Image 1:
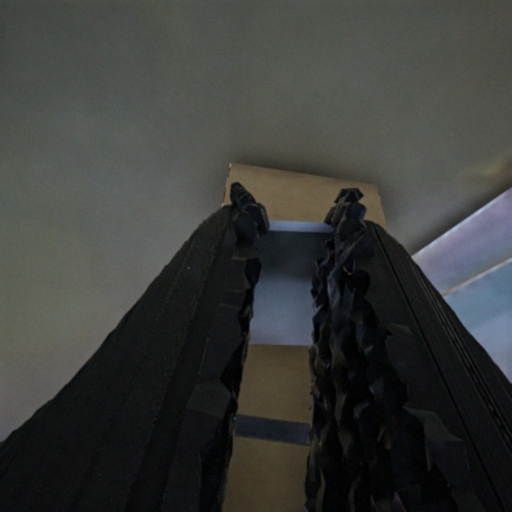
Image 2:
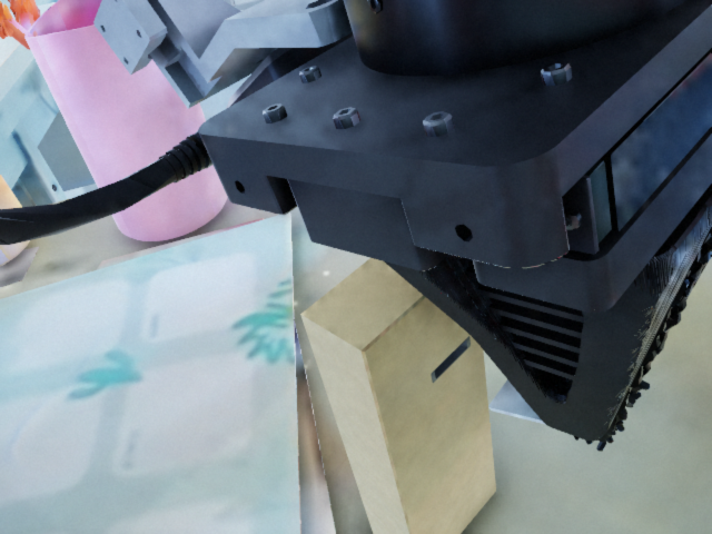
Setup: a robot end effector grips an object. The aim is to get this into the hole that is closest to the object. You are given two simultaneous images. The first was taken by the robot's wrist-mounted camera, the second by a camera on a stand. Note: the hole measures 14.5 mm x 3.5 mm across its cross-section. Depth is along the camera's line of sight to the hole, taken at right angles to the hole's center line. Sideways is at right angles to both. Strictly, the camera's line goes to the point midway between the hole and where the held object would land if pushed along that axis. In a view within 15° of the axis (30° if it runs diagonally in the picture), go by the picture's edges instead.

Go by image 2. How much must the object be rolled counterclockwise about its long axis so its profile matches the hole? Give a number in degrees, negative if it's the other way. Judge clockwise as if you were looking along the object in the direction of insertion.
-5

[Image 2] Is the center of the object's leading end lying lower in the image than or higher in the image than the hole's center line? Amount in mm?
1.5 mm lower

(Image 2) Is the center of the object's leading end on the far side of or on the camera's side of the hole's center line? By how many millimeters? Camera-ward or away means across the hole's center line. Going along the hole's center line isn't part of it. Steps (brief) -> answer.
Image 2: leading end at [499, 392], hole at [451, 359]
Image 1: leading end at [272, 340], hole at [267, 429]
Let g be the gap along the axis, d the offset away from image 2's camera, and s the offset downward in image 2
s ≈ 1.5 mm
In image 2 it looks 16.0 mm out along the axis: 0.88 g + 0.47 d = 16.0
In image 1 it looks -2.8 mm across the axis (right is positive): -0.68 d + 0.73 s = -2.8
Solving: g = 15.1 mm, d = 5.7 mm
=> 5.7 mm to the far side

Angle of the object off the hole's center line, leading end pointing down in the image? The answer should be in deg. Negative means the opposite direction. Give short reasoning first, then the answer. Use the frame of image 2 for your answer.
Leading end at [499, 392]
10 mm back along its center line: [530, 399]
If it were straight, that would be at [531, 409]
The difference has a component of 8.4 px up in the image
At about 3.75 px/mm, that's 8.4 / 3.75 = 2.2 mm
Its tail end leans asin(2.2 / 10) = 13° that way, so its leading end points down in the image
=> +13

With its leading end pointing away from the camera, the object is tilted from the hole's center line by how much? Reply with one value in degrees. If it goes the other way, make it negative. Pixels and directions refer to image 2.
+15
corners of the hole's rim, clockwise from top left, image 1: [225, 414], [310, 425], [311, 444], [223, 432]
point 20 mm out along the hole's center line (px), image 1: [289, 347]
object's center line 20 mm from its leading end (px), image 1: [286, 277]
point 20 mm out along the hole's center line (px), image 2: [510, 391]
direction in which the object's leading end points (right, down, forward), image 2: [-0.63, -0.04, 0.77]
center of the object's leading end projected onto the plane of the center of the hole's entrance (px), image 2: [456, 368]
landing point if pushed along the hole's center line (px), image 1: [258, 399]
